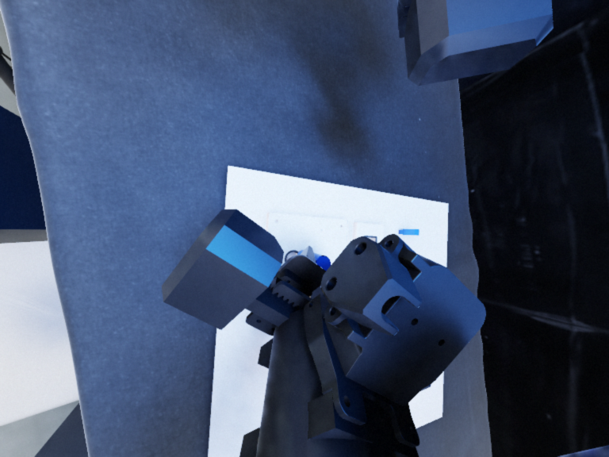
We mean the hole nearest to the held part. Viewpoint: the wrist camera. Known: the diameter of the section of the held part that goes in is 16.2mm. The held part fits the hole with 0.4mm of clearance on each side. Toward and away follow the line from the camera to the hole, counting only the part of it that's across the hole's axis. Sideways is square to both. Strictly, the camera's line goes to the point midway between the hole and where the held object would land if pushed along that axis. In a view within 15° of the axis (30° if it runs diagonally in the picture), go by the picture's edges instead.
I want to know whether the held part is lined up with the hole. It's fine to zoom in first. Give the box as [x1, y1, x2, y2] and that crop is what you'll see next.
[260, 210, 360, 310]
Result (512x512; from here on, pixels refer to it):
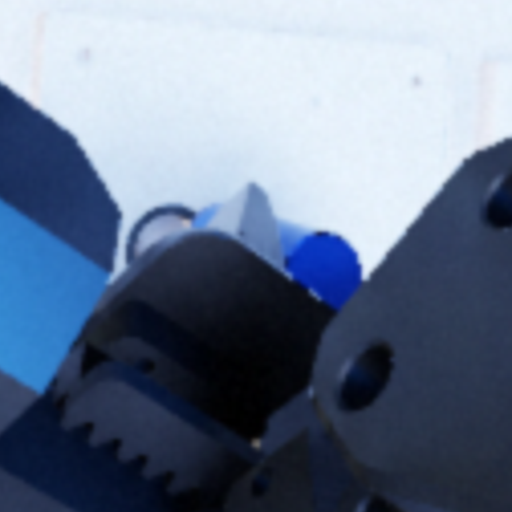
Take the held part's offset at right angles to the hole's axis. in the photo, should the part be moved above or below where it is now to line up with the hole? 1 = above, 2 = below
2
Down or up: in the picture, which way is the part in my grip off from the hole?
up
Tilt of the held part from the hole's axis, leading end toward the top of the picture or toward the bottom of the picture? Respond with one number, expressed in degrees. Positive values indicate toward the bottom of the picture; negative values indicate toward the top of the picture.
-1
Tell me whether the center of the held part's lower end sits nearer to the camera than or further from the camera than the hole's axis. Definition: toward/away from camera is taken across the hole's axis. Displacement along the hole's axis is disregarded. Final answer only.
further
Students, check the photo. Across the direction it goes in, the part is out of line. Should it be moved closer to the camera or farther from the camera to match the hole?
Closer
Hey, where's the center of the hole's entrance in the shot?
(169, 250)
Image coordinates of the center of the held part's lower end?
(220, 238)
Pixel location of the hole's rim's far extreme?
(201, 261)
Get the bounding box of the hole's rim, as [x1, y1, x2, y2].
[135, 214, 203, 286]
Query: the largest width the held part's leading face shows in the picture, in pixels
73 px
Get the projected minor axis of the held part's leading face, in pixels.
66 px
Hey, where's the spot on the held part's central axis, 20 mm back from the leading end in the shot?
(255, 251)
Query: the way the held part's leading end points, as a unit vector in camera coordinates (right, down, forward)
[-0.37, 0.00, 0.93]
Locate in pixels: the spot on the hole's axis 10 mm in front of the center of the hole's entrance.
(184, 256)
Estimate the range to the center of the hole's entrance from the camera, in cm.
24.8 cm
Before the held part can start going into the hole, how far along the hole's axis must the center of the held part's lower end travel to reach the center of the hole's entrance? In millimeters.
Can't tell exactly from this far: roughly 5 to 31 mm. A closer look would settle it.
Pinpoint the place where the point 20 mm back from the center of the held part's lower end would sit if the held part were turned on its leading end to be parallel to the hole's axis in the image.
(257, 250)
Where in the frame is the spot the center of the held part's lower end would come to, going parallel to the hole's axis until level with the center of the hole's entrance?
(189, 229)
